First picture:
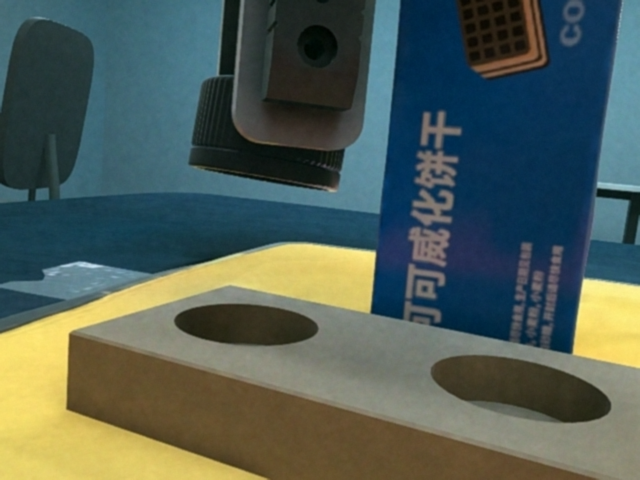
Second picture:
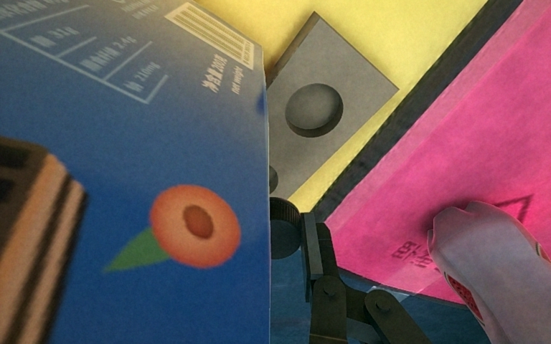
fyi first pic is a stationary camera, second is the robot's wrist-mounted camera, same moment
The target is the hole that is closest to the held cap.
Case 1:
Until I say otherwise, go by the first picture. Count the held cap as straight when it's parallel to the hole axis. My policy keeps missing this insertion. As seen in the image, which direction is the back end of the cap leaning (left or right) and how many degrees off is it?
Right, 5 degrees
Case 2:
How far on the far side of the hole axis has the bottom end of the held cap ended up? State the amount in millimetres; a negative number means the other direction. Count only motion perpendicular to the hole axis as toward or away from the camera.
-11
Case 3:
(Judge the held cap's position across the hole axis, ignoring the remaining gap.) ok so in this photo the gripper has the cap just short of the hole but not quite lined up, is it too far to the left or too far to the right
too far to the right
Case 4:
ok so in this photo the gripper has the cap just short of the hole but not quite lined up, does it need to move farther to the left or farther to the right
farther to the left
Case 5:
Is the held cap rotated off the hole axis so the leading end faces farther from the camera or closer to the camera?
closer
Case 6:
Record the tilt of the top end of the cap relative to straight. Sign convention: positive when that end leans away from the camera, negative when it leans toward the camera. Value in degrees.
5°
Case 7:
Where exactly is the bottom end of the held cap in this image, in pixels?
[263, 179]
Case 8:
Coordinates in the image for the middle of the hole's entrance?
[247, 322]
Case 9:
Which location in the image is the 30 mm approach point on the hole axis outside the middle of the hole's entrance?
[257, 190]
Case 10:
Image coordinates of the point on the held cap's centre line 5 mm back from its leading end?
[267, 154]
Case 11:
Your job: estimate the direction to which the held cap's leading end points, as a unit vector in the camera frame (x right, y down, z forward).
[-0.17, 0.98, 0.05]
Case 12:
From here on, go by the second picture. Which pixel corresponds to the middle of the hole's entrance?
[253, 180]
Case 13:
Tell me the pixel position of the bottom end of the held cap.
[273, 218]
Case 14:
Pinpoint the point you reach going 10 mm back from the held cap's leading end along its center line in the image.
[272, 230]
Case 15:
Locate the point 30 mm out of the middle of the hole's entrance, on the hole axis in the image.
[252, 214]
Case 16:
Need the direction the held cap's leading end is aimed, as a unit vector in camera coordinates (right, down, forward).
[0.02, -0.53, 0.85]
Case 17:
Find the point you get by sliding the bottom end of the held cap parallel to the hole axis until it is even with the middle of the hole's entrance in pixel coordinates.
[270, 180]
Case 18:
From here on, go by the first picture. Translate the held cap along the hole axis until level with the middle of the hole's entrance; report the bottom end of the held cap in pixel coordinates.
[251, 338]
